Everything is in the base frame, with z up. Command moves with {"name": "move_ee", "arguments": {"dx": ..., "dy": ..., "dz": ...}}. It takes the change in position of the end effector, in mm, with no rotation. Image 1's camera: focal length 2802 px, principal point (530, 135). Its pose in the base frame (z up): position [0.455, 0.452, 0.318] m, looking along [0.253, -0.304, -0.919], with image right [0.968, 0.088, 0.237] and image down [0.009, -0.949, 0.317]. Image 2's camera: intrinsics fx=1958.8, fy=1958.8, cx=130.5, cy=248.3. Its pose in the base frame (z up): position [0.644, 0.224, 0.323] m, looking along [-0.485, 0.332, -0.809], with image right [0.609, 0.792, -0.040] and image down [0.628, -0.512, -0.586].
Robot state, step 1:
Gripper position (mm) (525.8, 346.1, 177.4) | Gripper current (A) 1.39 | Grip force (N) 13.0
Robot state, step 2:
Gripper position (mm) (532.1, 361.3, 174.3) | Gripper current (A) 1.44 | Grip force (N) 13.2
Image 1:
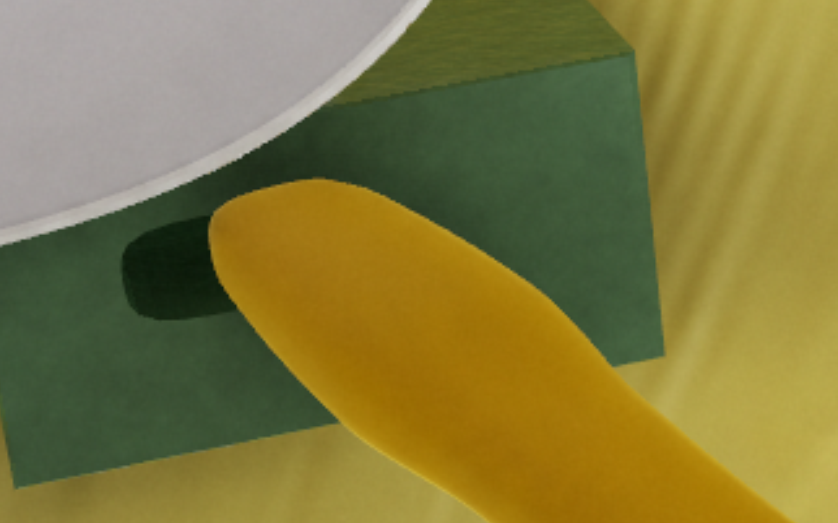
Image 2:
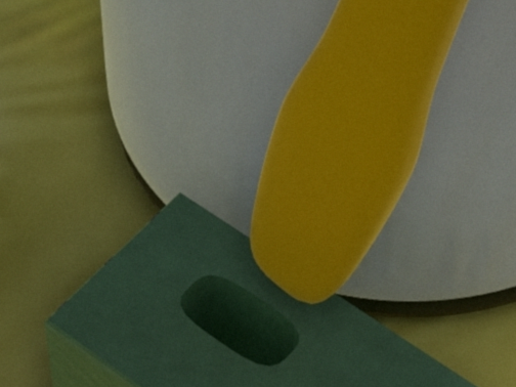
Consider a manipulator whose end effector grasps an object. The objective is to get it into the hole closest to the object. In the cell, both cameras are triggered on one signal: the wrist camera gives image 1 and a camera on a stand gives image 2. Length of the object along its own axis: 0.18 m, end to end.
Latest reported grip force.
13.2 N

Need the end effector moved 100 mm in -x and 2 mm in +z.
{"name": "move_ee", "arguments": {"dx": -100.0, "dy": 0.0, "dz": 2.0}}

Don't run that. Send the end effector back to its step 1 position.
{"name": "move_ee", "arguments": {"dx": -6.3, "dy": -15.2, "dz": 3.1}}

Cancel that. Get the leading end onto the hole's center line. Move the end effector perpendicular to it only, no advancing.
{"name": "move_ee", "arguments": {"dx": -2.5, "dy": -8.6, "dz": 0.0}}
